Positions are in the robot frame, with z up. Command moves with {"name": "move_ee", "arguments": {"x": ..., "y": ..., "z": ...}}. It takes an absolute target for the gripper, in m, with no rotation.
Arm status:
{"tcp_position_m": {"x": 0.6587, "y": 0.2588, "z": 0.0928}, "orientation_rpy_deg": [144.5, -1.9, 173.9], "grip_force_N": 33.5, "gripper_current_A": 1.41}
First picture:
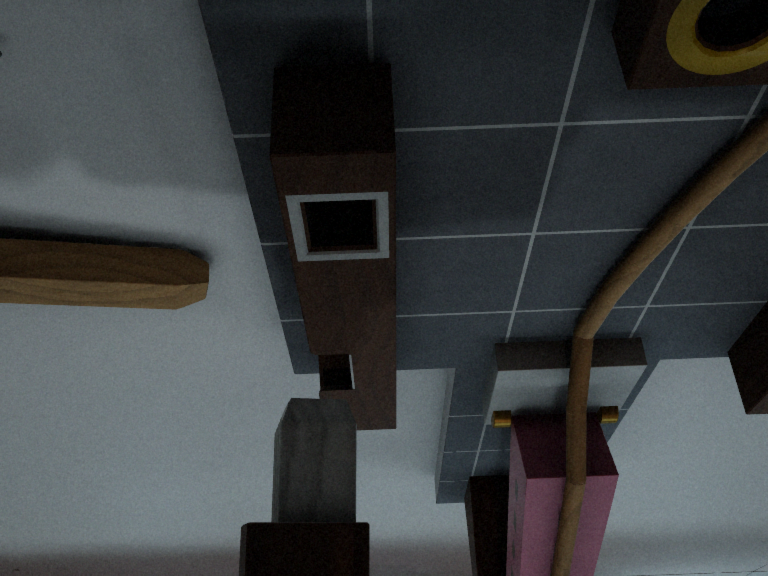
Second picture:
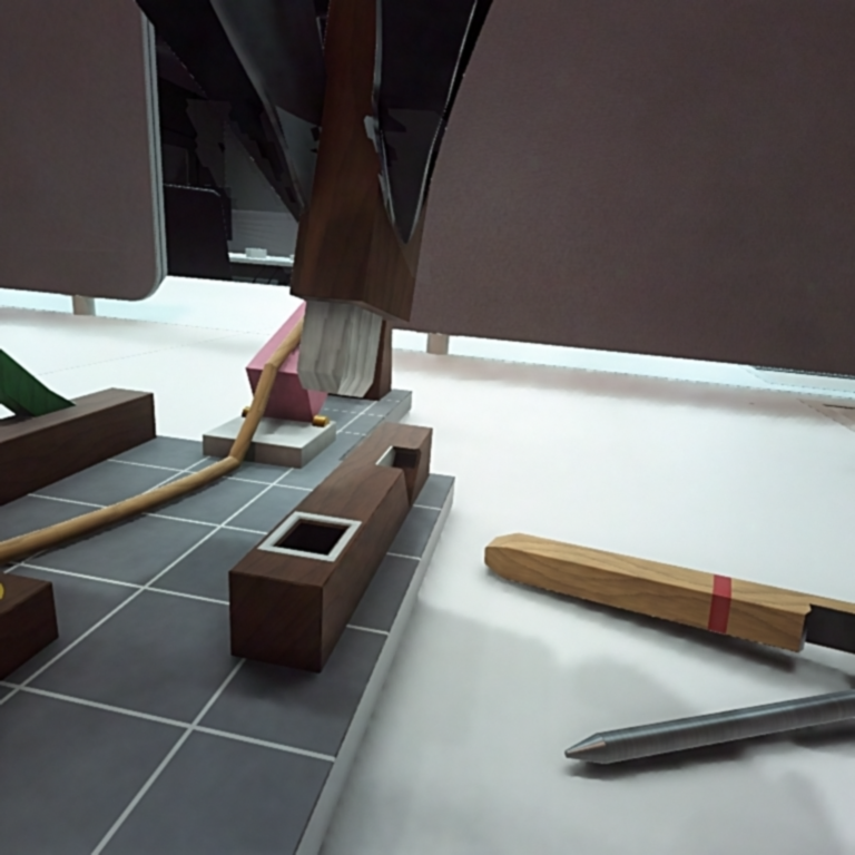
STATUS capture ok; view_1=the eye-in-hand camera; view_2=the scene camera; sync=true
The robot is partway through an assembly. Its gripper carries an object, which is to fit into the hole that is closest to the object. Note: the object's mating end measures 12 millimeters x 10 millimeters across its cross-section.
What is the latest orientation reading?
[144.5, -1.9, 173.9]
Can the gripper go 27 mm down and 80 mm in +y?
{"name": "move_ee", "arguments": {"x": 0.6587, "y": 0.3388, "z": 0.0658}}
